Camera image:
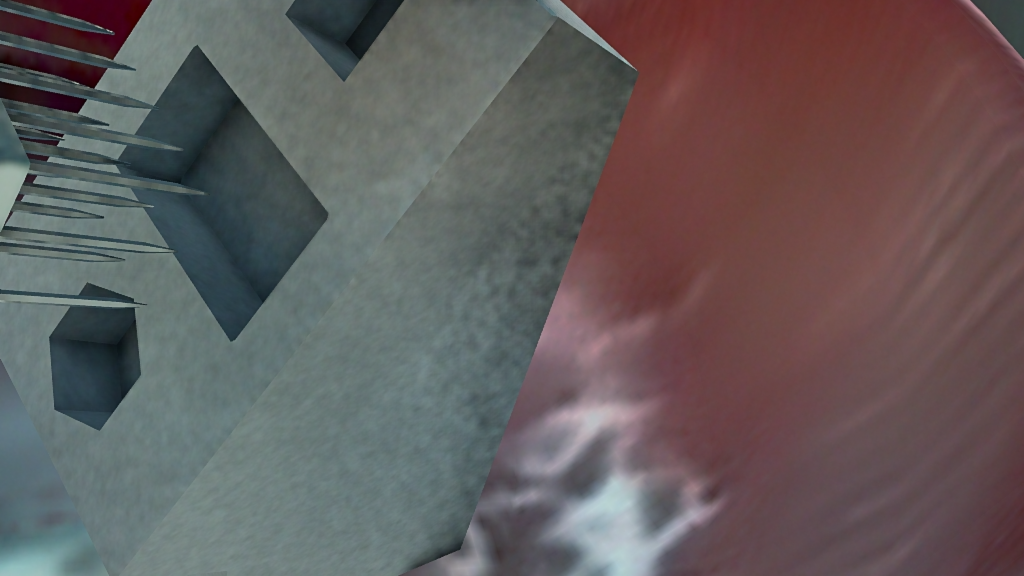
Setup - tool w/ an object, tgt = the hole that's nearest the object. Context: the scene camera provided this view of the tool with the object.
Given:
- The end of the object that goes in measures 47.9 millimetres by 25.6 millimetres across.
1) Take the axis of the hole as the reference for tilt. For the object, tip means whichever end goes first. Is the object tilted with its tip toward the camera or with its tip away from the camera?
It's tilted 8° with its tip toward the camera.
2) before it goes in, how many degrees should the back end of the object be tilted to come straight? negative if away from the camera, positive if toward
+8°
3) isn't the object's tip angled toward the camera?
yes
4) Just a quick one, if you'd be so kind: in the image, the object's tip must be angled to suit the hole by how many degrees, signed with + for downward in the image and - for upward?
+6°
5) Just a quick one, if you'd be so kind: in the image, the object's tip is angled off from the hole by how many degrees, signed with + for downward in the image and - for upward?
-6°
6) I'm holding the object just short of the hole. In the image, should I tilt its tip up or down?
Down
